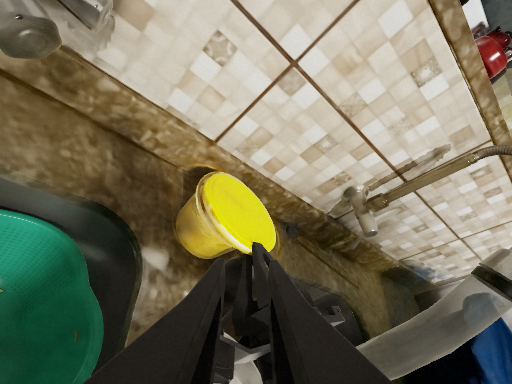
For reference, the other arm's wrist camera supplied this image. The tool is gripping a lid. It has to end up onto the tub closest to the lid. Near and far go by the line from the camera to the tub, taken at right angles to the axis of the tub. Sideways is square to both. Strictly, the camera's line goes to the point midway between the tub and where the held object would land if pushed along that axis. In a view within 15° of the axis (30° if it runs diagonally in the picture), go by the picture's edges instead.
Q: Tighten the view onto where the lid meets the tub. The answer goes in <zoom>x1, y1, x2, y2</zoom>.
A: <zoom>110, 160, 310, 360</zoom>
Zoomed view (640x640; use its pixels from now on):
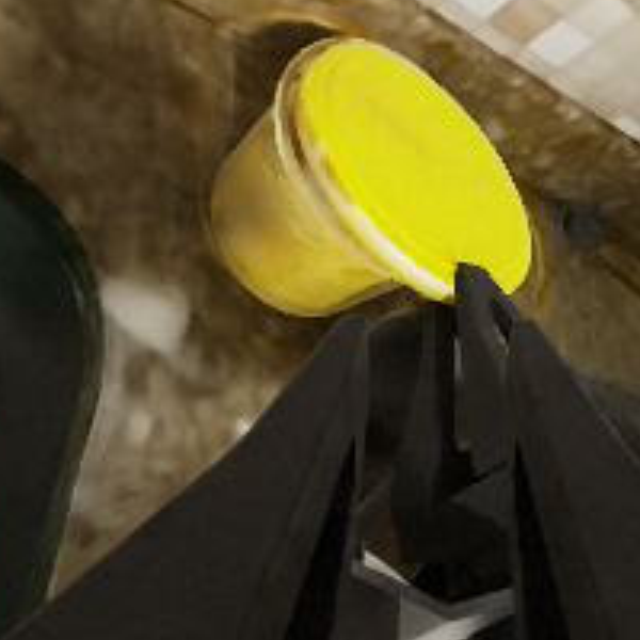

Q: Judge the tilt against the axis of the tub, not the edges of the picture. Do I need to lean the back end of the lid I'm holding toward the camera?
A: Yes.

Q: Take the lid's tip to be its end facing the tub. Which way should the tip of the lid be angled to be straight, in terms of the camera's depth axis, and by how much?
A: Away from the camera, 10.1°

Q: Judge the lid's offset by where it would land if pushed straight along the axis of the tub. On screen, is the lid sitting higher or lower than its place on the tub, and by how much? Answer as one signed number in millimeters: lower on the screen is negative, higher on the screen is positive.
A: -11.2 mm

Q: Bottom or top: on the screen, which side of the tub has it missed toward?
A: bottom

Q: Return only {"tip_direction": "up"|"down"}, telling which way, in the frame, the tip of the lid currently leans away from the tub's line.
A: {"tip_direction": "down"}

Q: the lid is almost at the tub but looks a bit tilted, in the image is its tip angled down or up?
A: its tip is angled down.

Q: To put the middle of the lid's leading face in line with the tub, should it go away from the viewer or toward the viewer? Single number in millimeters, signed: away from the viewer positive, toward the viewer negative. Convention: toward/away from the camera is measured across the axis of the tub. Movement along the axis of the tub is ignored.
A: 15.2

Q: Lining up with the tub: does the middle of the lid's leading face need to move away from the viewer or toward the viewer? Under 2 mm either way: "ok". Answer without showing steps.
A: Away
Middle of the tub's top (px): (397, 151)
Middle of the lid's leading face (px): (414, 173)
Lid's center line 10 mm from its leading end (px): (432, 159)
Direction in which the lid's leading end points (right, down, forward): [-0.71, 0.59, 0.39]
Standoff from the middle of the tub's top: 13.0 mm
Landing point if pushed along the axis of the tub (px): (393, 188)
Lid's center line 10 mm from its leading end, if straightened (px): (430, 161)
